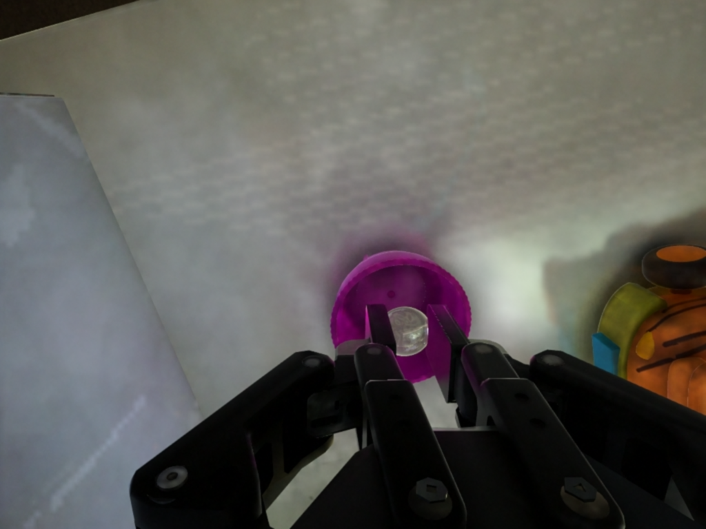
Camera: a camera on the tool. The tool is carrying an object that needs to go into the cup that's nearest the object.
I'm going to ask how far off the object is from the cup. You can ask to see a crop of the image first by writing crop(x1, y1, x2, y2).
crop(320, 230, 530, 440)
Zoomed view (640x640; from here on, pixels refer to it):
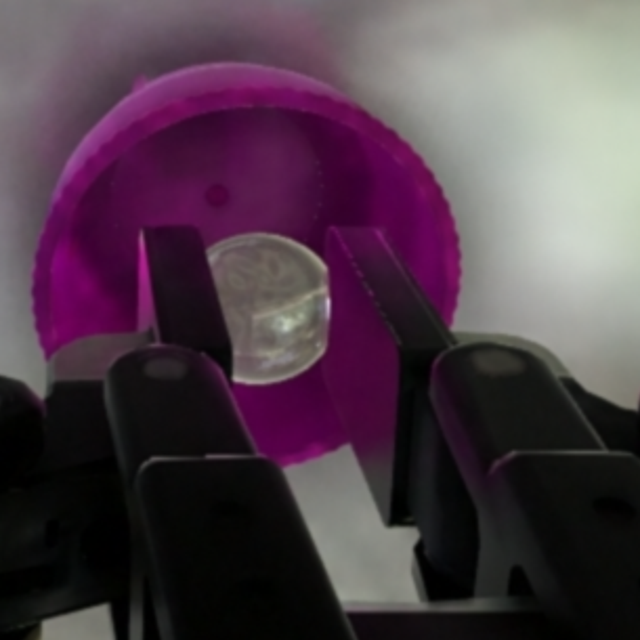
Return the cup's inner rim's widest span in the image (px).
398 px
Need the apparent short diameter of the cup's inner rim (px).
349 px
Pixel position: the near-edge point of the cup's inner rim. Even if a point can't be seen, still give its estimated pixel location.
(190, 117)
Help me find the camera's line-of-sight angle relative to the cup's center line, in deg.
30 degrees
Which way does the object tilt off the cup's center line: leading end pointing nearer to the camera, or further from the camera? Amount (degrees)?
Further, 4 degrees
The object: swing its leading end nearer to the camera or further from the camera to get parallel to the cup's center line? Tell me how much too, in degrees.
Nearer, 4 degrees
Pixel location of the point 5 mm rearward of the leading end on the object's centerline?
(260, 317)
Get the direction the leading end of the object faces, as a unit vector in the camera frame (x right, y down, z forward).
[-0.04, -0.28, 0.96]
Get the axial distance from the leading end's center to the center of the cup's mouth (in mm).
3.0 mm
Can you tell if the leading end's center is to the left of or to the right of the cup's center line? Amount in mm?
Right, 0.4 mm
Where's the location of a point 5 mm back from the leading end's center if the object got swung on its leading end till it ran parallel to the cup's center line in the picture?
(260, 319)
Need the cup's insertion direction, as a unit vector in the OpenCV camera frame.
[-0.05, -0.34, 0.94]
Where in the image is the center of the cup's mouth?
(248, 293)
